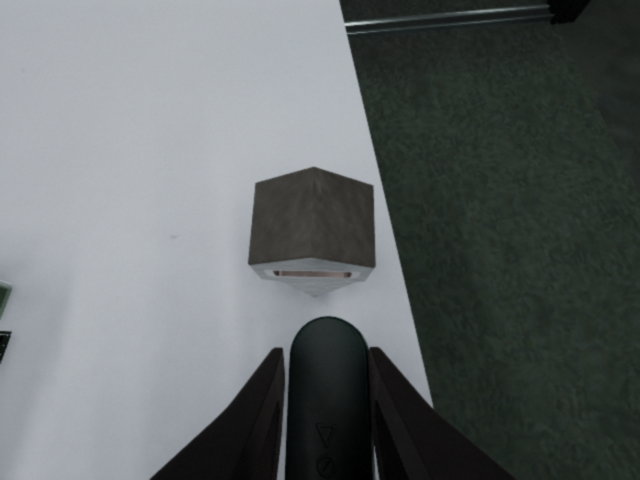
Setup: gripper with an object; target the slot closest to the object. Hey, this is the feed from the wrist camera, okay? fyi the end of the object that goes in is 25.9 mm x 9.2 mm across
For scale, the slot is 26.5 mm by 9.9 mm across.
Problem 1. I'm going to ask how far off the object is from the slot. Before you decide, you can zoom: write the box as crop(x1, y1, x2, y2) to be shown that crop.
crop(220, 200, 500, 480)
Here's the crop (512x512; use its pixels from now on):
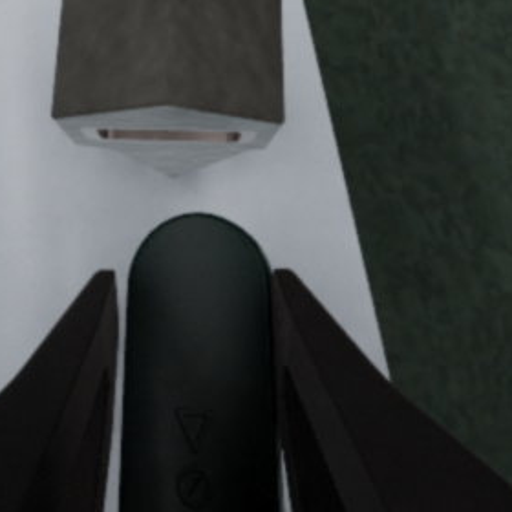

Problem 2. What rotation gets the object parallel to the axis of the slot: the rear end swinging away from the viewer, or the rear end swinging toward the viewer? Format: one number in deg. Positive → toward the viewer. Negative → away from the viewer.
-2

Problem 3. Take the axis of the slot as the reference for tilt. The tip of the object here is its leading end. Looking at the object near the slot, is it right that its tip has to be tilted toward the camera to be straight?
Yes

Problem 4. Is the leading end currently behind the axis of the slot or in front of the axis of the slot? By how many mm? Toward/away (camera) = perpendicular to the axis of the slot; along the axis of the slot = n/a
5 mm behind

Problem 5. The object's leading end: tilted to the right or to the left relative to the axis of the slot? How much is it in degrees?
1° left

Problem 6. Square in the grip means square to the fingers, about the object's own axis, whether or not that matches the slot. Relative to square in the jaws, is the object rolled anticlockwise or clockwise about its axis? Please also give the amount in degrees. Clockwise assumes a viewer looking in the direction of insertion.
15° anticlockwise

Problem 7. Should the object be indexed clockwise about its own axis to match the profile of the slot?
Yes

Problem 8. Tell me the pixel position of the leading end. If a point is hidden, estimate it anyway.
[201, 214]

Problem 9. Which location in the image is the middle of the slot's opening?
[169, 135]

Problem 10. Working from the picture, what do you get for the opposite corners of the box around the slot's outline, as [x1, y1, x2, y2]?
[94, 128, 242, 142]

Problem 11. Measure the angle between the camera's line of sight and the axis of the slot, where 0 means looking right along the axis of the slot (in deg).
78

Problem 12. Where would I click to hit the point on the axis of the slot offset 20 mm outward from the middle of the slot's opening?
[165, 246]

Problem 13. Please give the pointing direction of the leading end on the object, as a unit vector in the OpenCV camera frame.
[0.01, -0.94, 0.33]

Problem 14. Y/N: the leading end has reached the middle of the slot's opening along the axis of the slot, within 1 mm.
No

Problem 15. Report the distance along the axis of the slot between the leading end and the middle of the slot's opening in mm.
14 mm

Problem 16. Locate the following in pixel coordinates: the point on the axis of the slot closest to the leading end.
[166, 211]

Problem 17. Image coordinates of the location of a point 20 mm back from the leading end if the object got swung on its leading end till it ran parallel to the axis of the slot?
[199, 329]

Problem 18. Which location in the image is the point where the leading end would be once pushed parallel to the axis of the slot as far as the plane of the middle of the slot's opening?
[202, 141]
